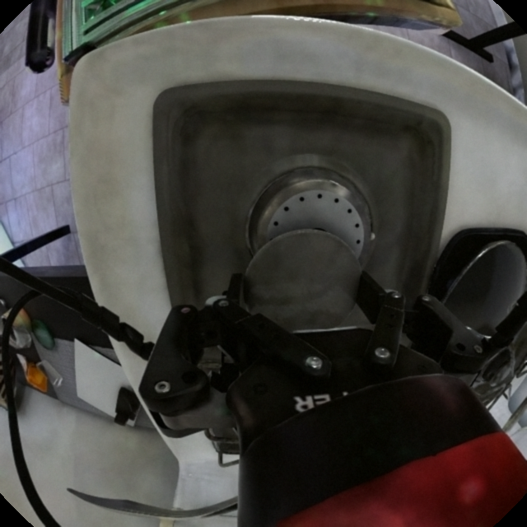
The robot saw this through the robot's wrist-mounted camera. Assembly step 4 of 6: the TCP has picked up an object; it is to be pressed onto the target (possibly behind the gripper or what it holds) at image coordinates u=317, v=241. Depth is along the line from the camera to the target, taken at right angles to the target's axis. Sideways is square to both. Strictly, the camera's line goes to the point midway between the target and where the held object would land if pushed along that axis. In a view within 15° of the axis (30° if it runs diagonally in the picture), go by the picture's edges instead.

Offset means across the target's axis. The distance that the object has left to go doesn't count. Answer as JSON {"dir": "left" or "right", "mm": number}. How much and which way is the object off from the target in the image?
{"dir": "left", "mm": 21.6}
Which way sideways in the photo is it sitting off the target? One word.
left
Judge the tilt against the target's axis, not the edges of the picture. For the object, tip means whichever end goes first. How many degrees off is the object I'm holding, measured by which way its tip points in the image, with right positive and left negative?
-2°
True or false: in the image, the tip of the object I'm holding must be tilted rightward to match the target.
True
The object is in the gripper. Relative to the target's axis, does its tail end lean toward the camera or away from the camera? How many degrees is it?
0°
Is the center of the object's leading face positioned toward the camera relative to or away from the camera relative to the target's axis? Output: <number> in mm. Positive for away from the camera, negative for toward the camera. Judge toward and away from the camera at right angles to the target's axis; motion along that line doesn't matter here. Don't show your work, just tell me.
23.3
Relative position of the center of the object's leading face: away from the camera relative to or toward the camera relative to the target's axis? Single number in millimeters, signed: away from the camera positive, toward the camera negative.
23.3
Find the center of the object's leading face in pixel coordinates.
(304, 288)
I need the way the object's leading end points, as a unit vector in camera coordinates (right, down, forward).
[-0.04, -0.36, 0.93]
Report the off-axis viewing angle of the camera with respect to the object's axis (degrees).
29°
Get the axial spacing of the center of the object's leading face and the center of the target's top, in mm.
8.9 mm
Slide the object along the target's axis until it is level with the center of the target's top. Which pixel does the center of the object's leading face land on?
(302, 282)
